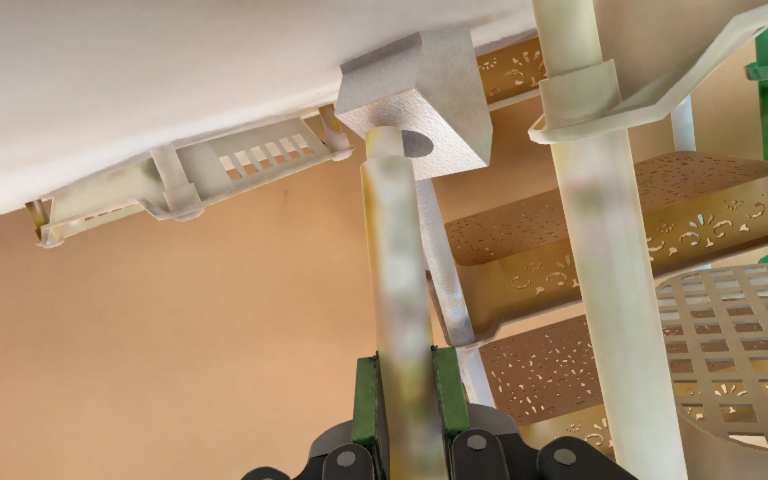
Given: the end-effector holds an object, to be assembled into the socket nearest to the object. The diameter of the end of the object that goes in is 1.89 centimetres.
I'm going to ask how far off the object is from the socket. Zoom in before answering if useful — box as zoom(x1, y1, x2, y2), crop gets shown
zoom(240, 90, 540, 390)
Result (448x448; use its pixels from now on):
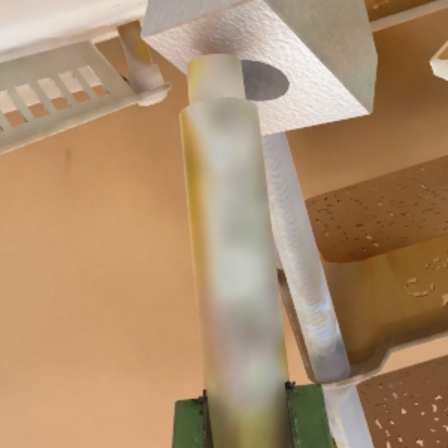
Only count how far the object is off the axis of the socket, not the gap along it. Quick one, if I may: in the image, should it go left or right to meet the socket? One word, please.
right
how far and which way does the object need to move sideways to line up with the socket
10.2 mm right
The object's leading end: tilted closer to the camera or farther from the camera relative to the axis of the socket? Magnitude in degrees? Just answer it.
9.0° closer
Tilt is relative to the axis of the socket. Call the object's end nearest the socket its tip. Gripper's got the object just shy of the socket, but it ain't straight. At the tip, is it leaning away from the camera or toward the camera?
Toward
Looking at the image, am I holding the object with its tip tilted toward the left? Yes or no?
Yes
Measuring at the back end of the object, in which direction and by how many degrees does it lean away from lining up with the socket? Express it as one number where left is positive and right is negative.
-15.2°
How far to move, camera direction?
11.9 mm away from the camera.
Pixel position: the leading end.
(213, 65)
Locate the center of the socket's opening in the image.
(251, 81)
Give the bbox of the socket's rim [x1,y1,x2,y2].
[214, 59, 289, 101]
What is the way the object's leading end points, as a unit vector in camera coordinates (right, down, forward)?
[-0.10, -0.98, 0.17]
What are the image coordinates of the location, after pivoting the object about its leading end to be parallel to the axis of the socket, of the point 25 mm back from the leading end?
(196, 156)
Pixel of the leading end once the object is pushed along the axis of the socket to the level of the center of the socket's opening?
(216, 49)
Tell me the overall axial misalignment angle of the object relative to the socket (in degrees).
17.6
